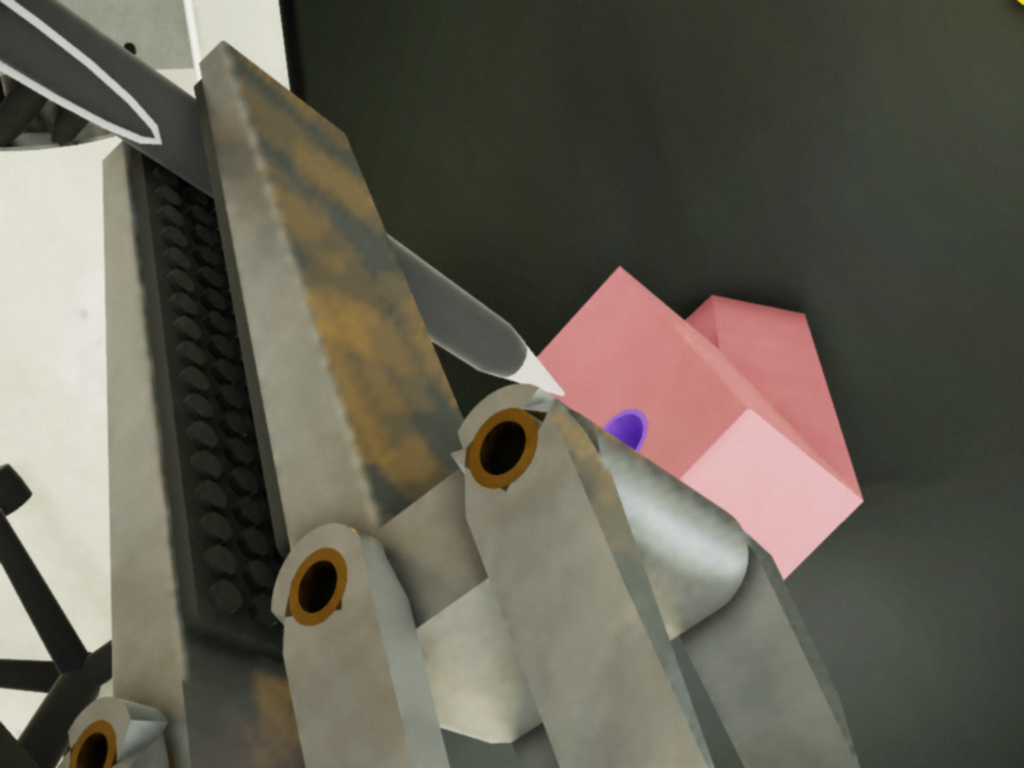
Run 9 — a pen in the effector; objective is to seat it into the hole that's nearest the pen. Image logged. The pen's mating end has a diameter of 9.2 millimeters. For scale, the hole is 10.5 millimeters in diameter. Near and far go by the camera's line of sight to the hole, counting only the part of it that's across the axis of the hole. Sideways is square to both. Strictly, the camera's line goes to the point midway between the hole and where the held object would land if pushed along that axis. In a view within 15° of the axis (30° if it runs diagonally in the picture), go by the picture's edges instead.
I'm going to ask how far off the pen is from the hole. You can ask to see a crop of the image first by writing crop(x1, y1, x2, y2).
crop(420, 270, 710, 560)
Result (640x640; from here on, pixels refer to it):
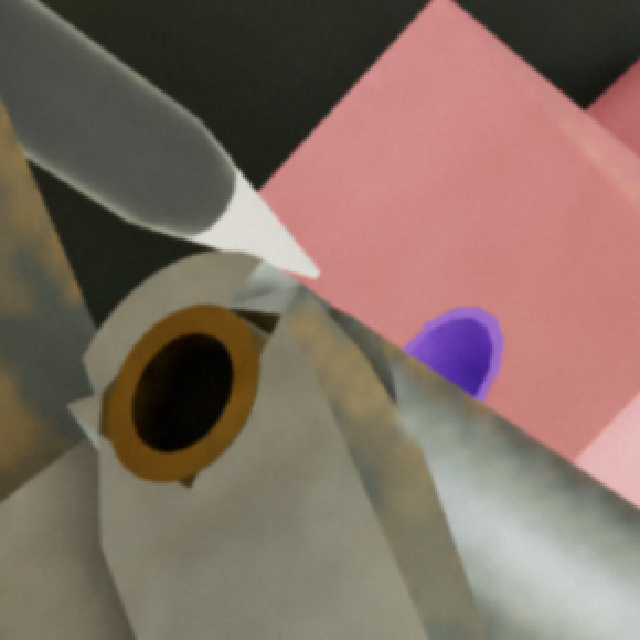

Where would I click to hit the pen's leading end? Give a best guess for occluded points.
(315, 274)

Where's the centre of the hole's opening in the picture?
(443, 373)

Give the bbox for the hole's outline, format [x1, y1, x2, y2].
[394, 317, 492, 429]

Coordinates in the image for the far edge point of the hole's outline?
(411, 350)

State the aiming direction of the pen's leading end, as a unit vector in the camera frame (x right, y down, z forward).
[0.61, 0.40, 0.69]

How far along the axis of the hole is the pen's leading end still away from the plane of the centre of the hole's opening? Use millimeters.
17.4 mm

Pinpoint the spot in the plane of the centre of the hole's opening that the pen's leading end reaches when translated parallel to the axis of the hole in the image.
(460, 379)

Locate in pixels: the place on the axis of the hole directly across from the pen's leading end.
(299, 268)

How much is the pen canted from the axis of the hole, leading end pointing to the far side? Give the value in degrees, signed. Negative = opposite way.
11

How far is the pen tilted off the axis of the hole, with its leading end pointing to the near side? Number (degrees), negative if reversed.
-11

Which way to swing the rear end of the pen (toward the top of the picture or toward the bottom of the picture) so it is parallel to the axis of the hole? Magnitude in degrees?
Up, 1°

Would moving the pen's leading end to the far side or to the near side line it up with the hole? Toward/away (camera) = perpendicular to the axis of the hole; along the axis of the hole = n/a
Far side

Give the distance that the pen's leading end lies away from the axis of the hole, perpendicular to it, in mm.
2.4 mm
